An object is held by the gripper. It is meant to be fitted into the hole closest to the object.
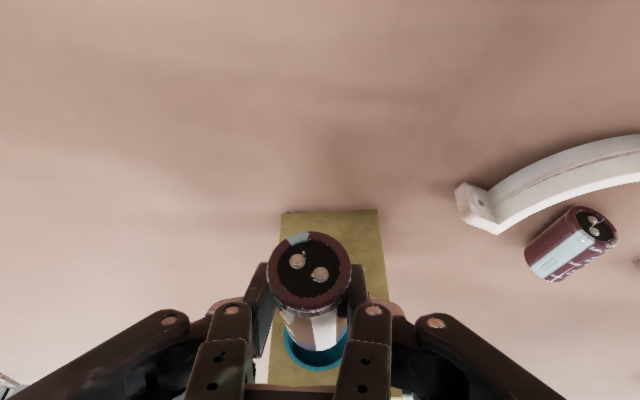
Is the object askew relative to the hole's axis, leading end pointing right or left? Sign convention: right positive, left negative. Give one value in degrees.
-1.0
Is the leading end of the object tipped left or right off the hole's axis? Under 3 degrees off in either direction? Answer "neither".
neither
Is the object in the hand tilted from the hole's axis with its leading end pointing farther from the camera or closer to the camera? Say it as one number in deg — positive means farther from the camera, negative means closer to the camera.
5.5
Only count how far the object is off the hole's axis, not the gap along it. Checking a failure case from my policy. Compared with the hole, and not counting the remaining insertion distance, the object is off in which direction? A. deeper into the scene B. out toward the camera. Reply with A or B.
A
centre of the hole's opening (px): (319, 332)
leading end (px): (316, 319)
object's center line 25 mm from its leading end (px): (314, 301)
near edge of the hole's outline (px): (326, 365)
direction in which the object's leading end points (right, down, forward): [0.04, 0.57, 0.82]
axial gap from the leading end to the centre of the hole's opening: 13.1 mm
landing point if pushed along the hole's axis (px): (319, 329)
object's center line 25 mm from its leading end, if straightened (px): (311, 296)
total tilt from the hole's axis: 5.6 degrees
